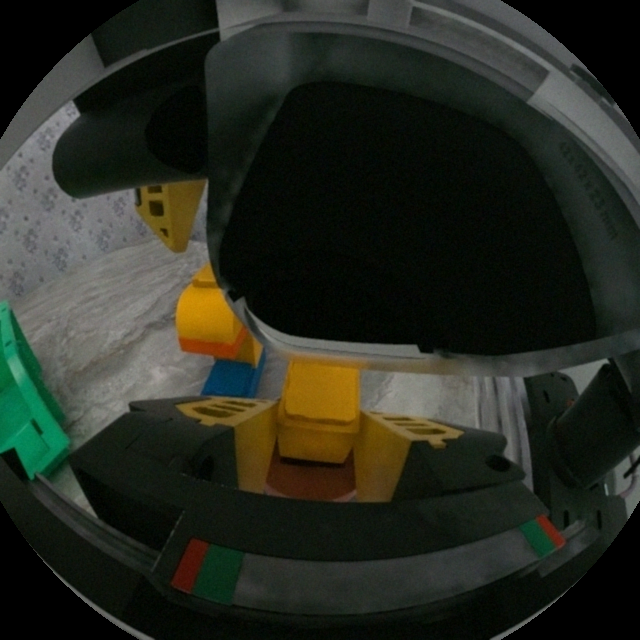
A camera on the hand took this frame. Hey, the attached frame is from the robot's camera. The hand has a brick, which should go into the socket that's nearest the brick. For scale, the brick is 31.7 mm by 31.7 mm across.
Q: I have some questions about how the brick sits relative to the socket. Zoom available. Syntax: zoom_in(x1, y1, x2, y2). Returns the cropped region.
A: zoom_in(250, 350, 410, 510)
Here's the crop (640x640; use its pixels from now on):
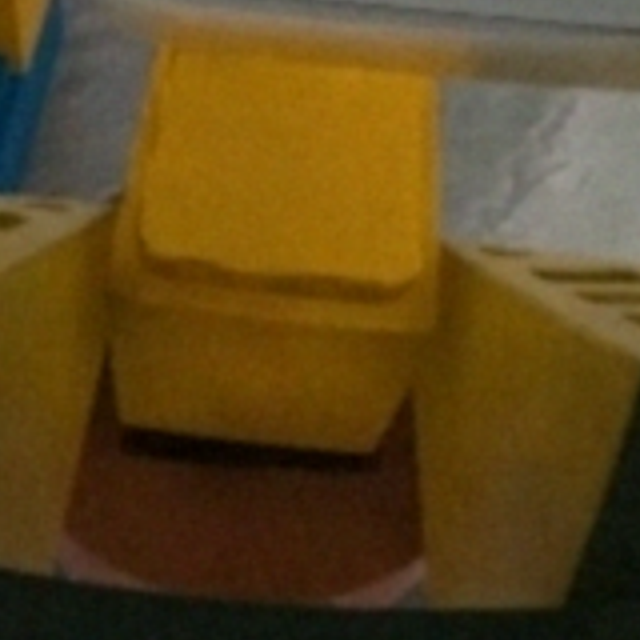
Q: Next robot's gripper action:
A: Swing the brick's top 7 degrees away from the camera, pivoting on its leading end. Roll it 3 degrees counterclockwise, as seen from its top. Move the brick 2.0 mm toward the camera. Then guide it straight in.
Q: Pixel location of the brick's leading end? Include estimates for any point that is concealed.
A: (259, 330)
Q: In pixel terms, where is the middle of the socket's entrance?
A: (255, 358)
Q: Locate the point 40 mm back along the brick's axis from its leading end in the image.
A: (286, 171)
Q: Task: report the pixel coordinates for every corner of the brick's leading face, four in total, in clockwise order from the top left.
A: (160, 215), (383, 242), (372, 453), (120, 422)
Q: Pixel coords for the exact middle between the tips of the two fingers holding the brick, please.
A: (269, 274)
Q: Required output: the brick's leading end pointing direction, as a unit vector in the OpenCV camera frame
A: [-0.08, 0.76, 0.65]
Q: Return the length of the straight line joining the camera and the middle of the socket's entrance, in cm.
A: 14.1 cm
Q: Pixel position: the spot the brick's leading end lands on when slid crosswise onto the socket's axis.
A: (257, 343)
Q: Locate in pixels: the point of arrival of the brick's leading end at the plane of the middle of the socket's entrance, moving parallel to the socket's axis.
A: (257, 346)
